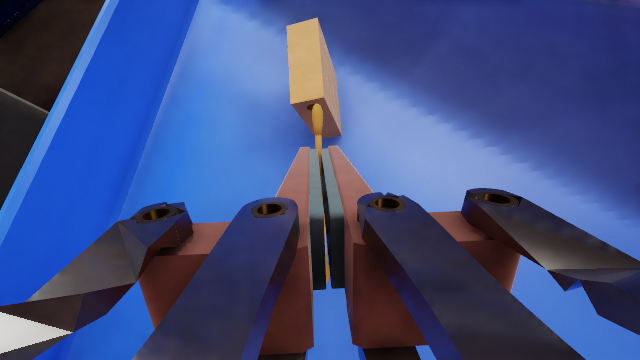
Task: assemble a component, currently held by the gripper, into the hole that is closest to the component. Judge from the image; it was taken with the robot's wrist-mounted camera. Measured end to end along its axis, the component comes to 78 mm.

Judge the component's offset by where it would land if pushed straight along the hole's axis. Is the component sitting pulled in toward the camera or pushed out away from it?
Pulled in toward the camera, 8.6 mm.

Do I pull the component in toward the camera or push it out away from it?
Push it out away from the camera, 8.6 mm.

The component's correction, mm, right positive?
-1.7 mm

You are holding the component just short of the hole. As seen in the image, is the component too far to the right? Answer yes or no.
Yes

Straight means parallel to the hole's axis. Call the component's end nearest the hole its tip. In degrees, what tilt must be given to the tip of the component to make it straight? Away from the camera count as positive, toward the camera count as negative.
+15°

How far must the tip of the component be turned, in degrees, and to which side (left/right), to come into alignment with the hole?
2 degrees, left
